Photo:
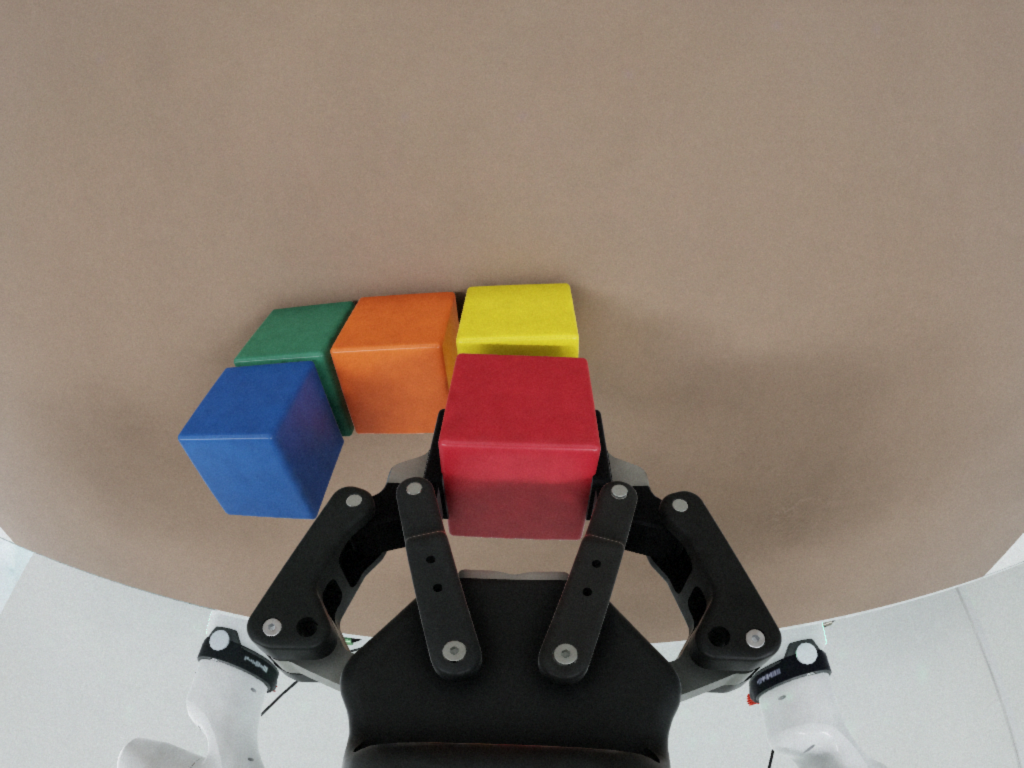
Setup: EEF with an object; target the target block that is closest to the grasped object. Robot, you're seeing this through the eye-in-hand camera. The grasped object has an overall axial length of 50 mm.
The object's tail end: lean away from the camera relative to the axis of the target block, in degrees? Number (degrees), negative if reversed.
0
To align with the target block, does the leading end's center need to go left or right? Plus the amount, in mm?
0.3 mm left
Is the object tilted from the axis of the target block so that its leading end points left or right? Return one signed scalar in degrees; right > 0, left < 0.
1
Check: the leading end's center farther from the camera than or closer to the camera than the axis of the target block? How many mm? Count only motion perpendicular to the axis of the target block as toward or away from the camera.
0.3 mm closer
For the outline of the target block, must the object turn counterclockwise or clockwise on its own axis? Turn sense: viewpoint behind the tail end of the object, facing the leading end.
Counterclockwise
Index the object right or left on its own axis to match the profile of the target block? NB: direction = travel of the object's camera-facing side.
Left
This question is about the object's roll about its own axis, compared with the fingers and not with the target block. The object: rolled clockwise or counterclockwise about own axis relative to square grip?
Clockwise
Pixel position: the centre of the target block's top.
(519,387)
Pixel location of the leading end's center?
(520,404)
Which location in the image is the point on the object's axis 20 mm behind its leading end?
(519,437)
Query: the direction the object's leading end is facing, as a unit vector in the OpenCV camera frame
[0.03, -0.60, 0.80]
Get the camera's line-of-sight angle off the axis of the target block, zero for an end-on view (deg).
38
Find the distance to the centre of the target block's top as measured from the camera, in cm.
21.0 cm
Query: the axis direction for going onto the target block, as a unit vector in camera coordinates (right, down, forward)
[0.02, -0.61, 0.80]
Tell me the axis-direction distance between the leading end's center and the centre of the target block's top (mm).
11.6
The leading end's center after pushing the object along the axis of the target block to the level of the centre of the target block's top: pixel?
(520,386)
